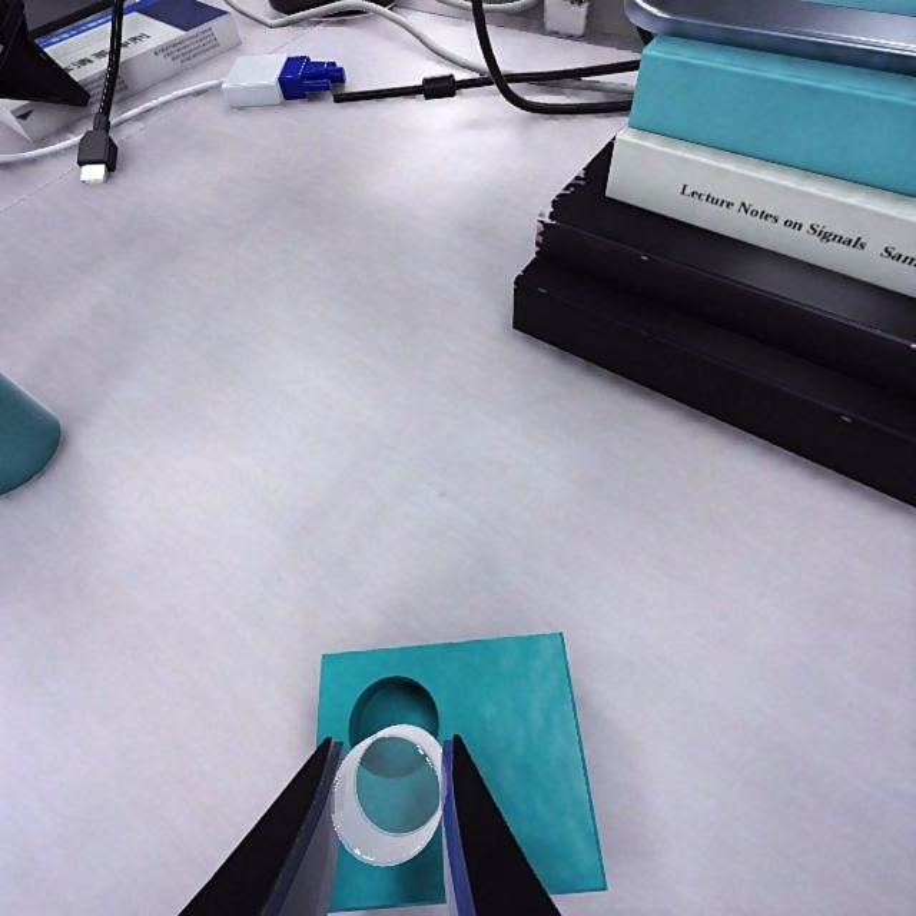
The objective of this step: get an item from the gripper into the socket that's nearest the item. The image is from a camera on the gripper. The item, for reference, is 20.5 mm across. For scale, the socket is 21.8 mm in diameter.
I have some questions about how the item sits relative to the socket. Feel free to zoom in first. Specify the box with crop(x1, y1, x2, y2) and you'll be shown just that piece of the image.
crop(280, 576, 620, 916)
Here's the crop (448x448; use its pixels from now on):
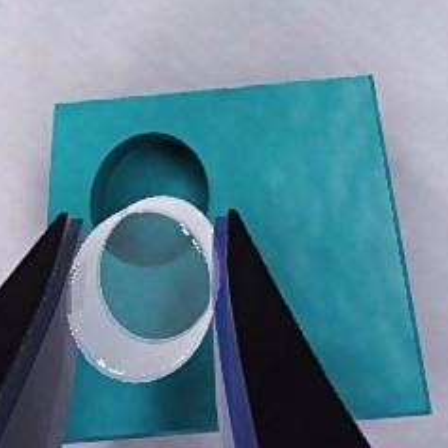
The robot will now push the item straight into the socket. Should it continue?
Not yet. Tilt the item's tail end 4° left and 5° up in the image, pivoting on its leading end. Move the item 4 mm left and 11 mm up in the image. Then slide it straight in.
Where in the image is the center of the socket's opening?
x=149, y=196
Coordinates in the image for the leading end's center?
x=159, y=267
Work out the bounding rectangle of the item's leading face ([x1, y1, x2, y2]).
[95, 196, 222, 344]
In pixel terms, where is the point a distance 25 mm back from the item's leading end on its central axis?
x=140, y=291
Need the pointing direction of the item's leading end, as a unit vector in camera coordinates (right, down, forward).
[0.00, 0.44, 0.90]
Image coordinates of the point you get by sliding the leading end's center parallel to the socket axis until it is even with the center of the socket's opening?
x=167, y=266
